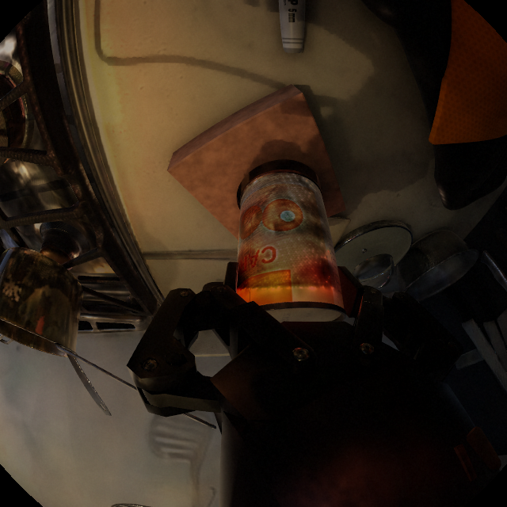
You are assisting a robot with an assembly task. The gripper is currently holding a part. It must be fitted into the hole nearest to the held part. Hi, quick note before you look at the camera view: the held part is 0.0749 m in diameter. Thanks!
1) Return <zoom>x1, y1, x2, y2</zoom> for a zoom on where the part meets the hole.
<zoom>130, 80, 420, 370</zoom>
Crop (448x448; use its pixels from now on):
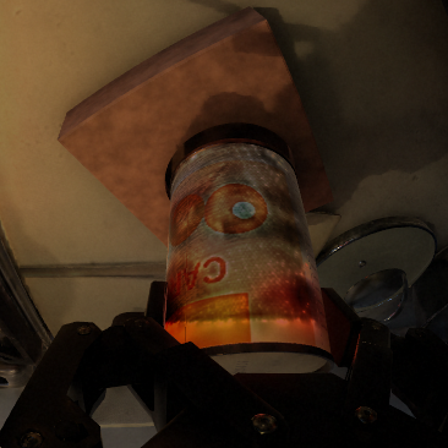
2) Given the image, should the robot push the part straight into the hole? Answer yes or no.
No. Tilt the part's tail end 8° right and 3° closer to the camera, pivoting on its leading end. Then push it straight in.
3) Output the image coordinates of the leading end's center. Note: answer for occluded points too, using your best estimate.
[234, 188]
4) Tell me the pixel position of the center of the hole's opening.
[231, 179]
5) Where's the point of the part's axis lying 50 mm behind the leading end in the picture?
[240, 260]
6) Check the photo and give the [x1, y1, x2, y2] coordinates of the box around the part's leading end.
[170, 137, 297, 227]
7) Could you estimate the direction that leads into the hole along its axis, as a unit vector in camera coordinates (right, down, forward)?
[-0.10, -0.80, 0.59]
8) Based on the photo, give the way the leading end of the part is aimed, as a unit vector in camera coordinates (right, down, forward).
[0.01, -0.85, 0.52]
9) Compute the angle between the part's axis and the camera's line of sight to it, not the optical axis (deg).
46°
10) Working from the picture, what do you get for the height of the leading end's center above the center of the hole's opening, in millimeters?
8.1 mm
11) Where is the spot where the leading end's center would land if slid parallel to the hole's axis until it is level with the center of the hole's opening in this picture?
[231, 179]
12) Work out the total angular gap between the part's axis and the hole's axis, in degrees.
8°
